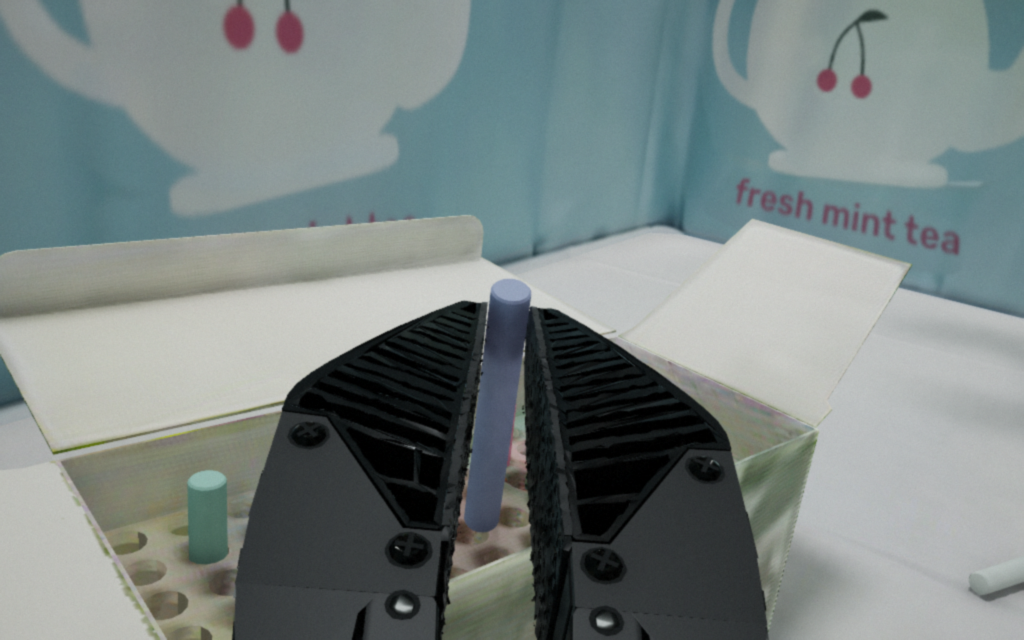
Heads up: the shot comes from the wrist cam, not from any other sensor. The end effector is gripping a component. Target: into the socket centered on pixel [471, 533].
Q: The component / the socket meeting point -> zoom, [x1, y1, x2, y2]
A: [380, 400, 570, 590]
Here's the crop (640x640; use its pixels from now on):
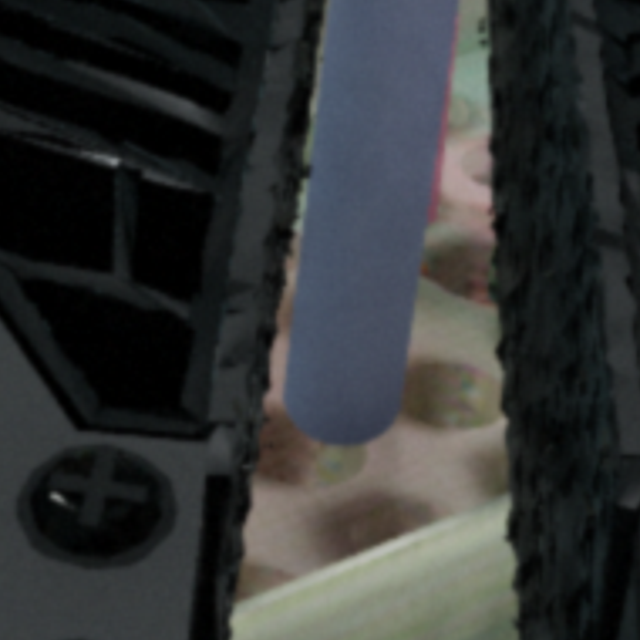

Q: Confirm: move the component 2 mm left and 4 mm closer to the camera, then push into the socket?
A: Not yet. Swing the component's top 19.8° farther from the camera, pivoting on its leading end. Then make that move, and slide it straight in.

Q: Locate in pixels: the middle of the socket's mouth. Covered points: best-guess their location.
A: (306, 450)

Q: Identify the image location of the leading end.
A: (341, 397)

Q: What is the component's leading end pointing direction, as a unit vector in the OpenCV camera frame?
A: [-0.10, 0.77, 0.63]

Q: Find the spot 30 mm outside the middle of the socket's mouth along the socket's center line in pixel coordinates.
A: (345, 74)

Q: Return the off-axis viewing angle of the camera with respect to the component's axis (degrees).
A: 37.4

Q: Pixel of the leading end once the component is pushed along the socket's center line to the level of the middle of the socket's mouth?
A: (339, 423)
